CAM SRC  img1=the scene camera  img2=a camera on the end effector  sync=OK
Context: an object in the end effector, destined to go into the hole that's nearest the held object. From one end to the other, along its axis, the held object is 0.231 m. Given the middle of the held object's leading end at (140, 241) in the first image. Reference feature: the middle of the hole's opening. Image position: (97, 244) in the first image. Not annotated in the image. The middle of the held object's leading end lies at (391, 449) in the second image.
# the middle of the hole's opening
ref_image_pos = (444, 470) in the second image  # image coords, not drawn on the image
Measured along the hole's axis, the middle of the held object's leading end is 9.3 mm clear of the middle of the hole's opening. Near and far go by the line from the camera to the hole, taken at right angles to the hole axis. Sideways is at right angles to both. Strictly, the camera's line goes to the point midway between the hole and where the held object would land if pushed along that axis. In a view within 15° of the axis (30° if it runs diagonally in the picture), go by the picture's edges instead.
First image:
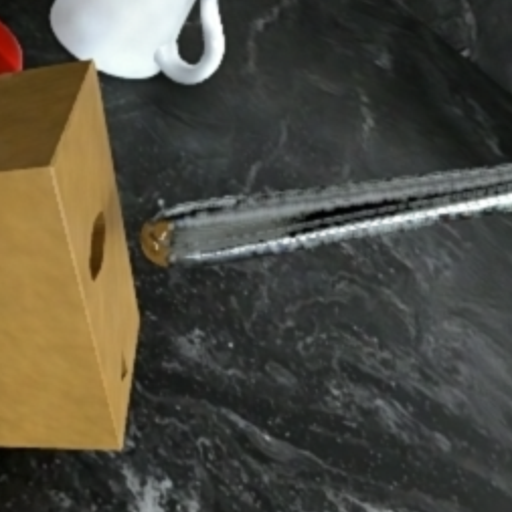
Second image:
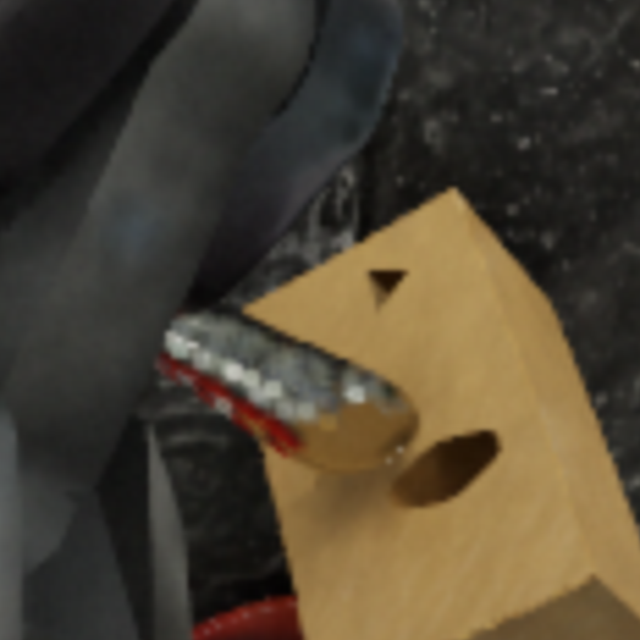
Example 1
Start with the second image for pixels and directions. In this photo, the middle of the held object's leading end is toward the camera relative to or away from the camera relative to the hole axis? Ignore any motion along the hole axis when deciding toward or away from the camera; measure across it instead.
away
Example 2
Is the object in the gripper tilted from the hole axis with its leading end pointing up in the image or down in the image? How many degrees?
up, 6°
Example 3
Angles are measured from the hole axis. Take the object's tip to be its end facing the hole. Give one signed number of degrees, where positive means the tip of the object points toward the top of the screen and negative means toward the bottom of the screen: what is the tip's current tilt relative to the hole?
6
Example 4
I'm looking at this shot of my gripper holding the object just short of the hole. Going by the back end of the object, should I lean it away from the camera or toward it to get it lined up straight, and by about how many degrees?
Toward the camera, 2°
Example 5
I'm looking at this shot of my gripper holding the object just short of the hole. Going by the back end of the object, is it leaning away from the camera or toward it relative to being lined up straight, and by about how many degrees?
Away from the camera, 2°
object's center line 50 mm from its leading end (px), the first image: (362, 207)
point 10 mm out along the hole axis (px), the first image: (139, 241)
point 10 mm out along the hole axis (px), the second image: (422, 451)
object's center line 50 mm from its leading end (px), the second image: (229, 360)
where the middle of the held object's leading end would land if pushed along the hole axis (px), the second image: (412, 466)
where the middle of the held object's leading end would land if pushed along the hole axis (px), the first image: (103, 244)
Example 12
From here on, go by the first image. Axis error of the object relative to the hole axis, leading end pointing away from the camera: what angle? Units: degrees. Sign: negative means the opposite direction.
-5
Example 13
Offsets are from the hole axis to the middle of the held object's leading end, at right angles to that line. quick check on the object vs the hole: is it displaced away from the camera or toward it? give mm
away from the camera, 6.7 mm
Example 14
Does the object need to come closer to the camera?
Yes.
